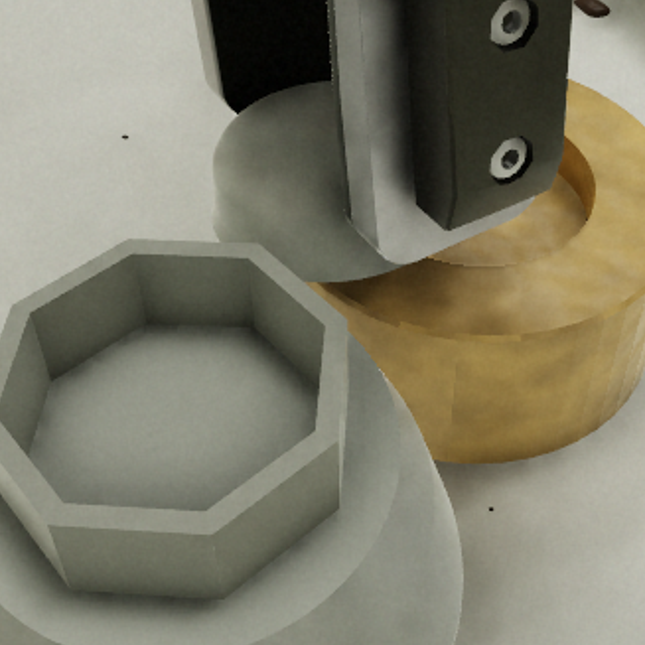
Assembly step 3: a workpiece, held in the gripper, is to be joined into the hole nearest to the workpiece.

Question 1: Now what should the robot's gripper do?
Tilt the workpiece's upper end 4° to the right and 7° toward the viewer, pivoting on its lower end. Shift the workpiece 17 mm to the right and 10 mm away from the viewer. Then push it straight in.
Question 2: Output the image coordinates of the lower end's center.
[333, 202]
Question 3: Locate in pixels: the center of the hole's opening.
[473, 179]
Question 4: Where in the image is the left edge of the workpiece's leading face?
[213, 203]
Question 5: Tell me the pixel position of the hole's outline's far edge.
[471, 104]
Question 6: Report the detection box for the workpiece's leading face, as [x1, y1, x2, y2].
[212, 135, 457, 282]
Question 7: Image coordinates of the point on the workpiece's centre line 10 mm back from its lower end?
[327, 133]
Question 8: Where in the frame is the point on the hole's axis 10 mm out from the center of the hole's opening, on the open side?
[479, 119]
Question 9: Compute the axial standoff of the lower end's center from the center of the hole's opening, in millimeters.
5 mm
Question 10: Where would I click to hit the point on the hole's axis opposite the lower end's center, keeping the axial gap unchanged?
[476, 152]
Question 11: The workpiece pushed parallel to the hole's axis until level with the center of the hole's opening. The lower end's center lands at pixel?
[334, 229]
